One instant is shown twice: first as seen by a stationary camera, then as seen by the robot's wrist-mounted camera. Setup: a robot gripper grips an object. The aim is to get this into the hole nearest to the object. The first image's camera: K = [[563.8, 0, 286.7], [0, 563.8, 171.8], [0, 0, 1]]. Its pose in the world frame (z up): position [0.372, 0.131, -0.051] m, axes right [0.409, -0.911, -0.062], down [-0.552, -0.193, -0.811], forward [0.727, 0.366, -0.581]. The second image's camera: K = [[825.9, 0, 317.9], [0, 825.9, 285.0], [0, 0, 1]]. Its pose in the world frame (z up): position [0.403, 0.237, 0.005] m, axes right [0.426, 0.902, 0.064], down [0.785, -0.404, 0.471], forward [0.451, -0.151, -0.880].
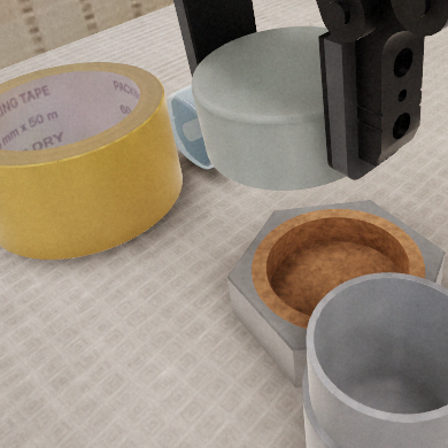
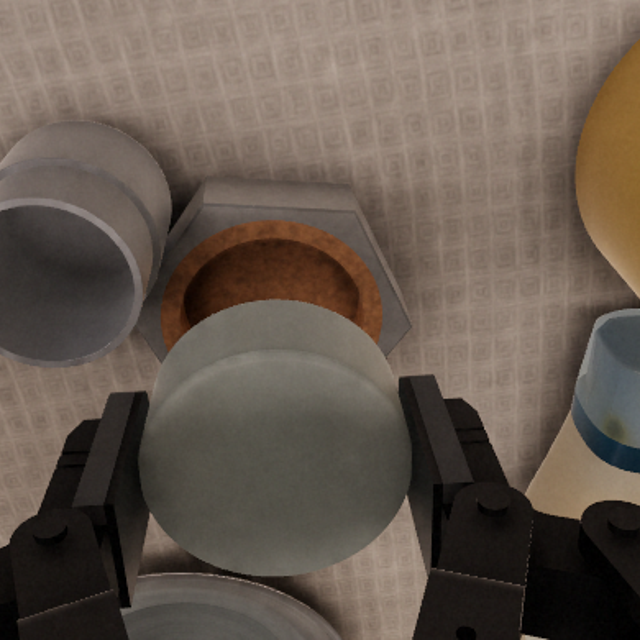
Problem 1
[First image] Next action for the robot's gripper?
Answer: Tilt the object's tail end 3° to the right and 3° further from the camera, pivoting on its leading end. Shift the object 0.0124 m to the right and 0.0108 m further from the camera. Then slide it straight in.
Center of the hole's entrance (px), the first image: (337, 263)
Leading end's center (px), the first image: (294, 133)
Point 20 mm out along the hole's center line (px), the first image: (336, 222)
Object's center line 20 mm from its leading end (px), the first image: (286, 72)
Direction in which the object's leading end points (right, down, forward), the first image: [0.11, 0.78, 0.62]
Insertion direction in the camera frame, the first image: [0.06, 0.81, 0.58]
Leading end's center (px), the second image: (275, 409)
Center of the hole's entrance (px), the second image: (272, 321)
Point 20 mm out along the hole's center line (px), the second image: (273, 359)
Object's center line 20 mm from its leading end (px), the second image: (276, 467)
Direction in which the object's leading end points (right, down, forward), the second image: [-0.06, -0.41, 0.91]
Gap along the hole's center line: 0.0641 m
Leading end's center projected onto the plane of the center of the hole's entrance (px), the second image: (271, 271)
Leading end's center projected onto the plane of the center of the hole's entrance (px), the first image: (303, 286)

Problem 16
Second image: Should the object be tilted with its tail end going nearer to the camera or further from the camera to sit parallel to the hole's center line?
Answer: Further

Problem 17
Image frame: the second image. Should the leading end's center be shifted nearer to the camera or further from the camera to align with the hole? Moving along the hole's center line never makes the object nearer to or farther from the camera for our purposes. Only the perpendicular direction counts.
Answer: Further
